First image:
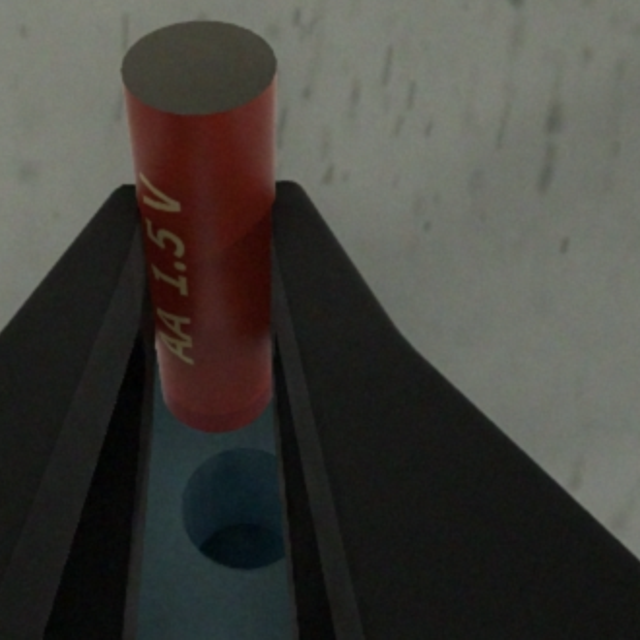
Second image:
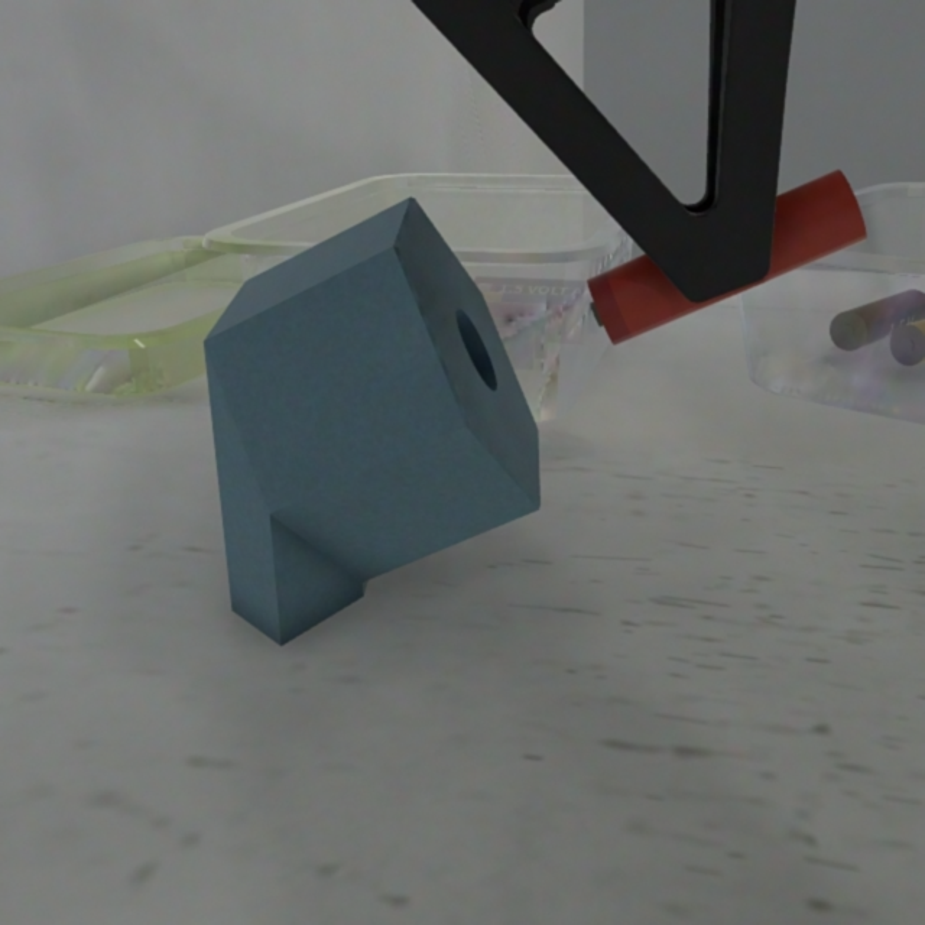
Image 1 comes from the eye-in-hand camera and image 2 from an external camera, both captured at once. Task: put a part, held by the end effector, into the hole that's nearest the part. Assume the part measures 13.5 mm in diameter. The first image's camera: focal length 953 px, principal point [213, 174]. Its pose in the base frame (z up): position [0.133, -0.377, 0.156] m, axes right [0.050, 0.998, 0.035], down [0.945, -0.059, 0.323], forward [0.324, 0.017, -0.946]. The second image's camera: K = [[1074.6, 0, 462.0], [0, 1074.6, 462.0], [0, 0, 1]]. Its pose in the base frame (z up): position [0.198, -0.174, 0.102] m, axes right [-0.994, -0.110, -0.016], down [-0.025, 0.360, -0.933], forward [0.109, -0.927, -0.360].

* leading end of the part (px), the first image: [217, 389]
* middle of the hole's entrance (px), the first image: [244, 505]
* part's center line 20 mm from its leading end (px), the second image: [695, 271]
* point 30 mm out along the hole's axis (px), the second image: [621, 282]
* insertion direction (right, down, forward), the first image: [0.03, 0.71, 0.70]
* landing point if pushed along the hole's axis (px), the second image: [487, 364]
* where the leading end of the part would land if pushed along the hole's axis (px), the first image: [222, 479]
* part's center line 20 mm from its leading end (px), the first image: [211, 283]
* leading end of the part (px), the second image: [594, 315]
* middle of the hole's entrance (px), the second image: [476, 349]
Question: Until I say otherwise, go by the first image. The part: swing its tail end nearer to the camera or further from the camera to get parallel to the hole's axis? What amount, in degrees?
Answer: 1 deg nearer
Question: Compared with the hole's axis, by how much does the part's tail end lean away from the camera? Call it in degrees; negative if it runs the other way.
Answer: 1
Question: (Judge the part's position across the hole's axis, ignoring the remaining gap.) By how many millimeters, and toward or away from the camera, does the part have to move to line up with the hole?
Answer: 4.0 mm toward the camera.
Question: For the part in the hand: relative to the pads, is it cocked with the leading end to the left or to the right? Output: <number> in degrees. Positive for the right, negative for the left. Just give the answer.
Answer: 0
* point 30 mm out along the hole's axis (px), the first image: [243, 383]
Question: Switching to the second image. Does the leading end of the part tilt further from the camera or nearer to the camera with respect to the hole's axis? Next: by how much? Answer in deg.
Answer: 1 deg nearer
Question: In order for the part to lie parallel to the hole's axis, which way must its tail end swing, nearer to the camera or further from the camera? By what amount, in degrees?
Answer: 1 deg nearer
